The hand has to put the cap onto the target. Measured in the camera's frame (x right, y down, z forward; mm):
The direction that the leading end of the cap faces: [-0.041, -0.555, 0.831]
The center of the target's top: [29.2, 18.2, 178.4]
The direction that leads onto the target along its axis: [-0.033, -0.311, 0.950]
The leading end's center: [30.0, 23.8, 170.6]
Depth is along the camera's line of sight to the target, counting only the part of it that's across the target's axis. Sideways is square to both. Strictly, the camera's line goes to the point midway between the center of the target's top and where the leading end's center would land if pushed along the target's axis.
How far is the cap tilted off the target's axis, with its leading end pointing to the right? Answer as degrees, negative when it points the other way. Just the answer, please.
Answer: 6
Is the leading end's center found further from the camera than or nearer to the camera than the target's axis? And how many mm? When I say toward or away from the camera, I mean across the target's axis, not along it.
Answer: Further, 3 mm
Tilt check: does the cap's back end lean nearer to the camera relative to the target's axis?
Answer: No
